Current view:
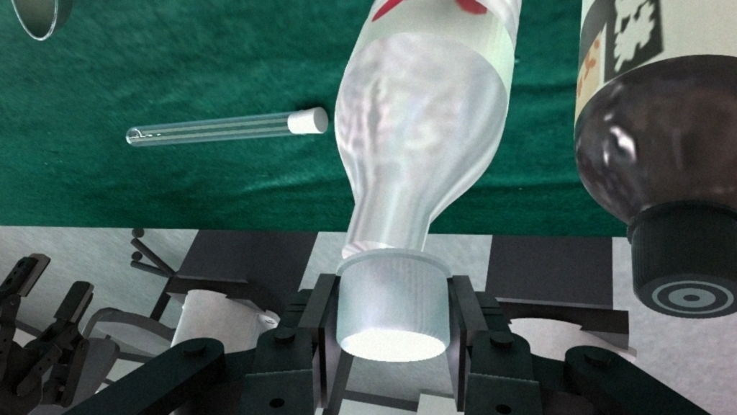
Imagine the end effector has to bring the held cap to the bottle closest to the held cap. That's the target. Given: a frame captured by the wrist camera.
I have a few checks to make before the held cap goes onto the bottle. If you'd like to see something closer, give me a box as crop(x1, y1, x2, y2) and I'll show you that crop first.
crop(300, 215, 500, 415)
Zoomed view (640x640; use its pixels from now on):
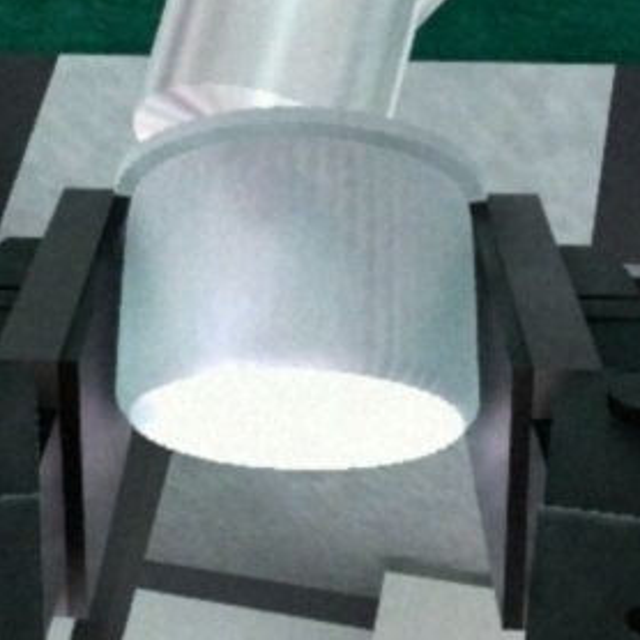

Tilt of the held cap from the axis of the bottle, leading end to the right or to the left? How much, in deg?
left, 12 degrees

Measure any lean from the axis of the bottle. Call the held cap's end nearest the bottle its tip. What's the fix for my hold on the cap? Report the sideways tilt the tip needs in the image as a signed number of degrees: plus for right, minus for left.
12°

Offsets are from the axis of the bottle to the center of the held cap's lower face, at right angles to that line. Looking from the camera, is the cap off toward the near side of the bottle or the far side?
Near side

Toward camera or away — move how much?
12.0 mm away from the camera.

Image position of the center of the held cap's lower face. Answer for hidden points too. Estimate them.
(299, 190)

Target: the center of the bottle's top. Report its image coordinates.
(254, 153)

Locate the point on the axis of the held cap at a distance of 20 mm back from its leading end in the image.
(296, 400)

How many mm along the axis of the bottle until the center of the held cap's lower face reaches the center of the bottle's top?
8.4 mm

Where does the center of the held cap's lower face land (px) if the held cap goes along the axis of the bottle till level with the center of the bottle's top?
(318, 113)

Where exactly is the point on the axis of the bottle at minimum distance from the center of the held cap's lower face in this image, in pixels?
(234, 226)

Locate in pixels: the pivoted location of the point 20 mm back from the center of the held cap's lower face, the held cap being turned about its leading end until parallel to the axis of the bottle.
(250, 393)
